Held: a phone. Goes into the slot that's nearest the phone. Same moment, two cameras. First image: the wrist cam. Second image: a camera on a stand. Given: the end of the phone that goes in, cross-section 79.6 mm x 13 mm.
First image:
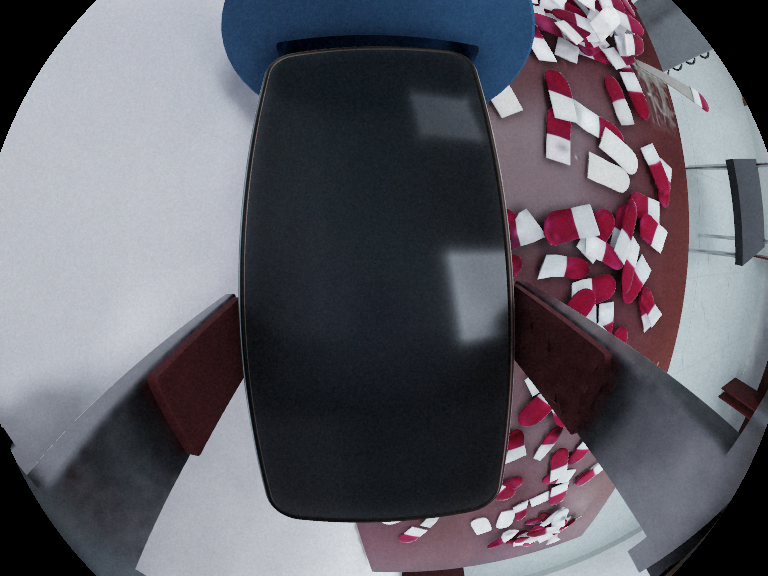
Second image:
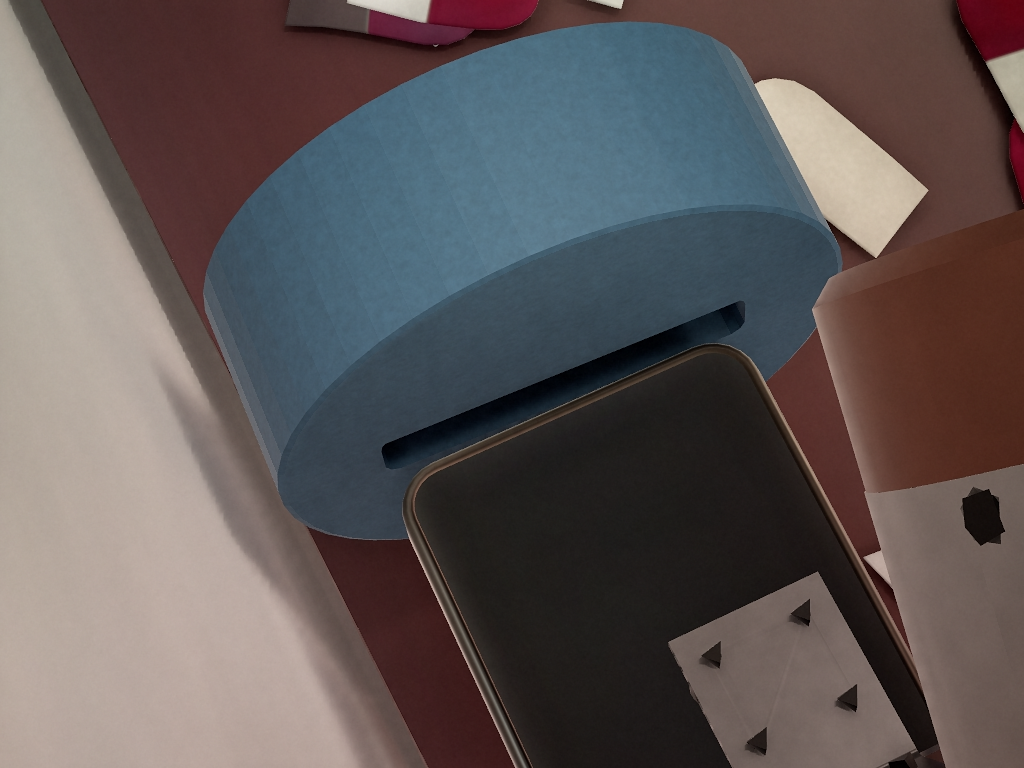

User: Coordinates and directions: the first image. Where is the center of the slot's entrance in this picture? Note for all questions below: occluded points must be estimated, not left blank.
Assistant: (377, 48)

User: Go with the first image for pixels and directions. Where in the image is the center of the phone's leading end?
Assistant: (370, 55)

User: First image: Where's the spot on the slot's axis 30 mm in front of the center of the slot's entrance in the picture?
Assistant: (377, 97)

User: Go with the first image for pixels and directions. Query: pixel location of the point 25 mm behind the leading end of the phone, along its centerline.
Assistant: (371, 98)

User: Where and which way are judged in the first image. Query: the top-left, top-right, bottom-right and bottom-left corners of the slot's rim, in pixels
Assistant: (274, 43), (480, 46), (470, 70), (283, 67)

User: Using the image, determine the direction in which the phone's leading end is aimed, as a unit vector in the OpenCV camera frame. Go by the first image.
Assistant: [-0.03, -1.00, 0.04]

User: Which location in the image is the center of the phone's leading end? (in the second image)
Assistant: (563, 412)

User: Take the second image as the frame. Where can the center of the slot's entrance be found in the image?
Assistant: (565, 386)

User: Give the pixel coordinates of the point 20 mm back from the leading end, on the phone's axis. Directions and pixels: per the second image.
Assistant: (604, 494)

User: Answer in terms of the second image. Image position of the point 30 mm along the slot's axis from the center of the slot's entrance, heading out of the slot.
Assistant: (622, 509)

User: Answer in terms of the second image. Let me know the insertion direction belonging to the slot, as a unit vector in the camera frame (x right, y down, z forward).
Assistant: [-0.38, -0.84, 0.39]

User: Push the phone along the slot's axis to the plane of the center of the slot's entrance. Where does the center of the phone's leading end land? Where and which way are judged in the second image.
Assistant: (553, 390)

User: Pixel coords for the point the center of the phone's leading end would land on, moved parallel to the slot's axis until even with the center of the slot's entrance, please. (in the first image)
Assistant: (370, 47)

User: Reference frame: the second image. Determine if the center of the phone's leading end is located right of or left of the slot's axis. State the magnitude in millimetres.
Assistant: 2.7 mm left

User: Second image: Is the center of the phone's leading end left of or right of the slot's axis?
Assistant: left

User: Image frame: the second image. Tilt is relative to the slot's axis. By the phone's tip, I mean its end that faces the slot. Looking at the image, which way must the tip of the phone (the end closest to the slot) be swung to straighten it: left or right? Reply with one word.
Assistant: right

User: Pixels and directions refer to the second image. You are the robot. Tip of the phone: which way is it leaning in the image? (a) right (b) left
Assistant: b

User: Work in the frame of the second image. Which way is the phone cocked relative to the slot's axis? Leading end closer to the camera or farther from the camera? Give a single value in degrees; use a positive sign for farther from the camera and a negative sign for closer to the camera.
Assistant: -1

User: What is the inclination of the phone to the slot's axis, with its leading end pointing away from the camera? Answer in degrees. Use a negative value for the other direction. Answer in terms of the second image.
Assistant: -1

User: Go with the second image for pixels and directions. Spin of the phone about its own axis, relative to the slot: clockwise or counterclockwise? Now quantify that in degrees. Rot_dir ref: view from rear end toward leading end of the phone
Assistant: 1° counterclockwise

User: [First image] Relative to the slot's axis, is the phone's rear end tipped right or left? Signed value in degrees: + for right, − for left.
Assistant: 2

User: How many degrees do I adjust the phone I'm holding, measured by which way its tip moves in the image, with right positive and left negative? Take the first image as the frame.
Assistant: 2°
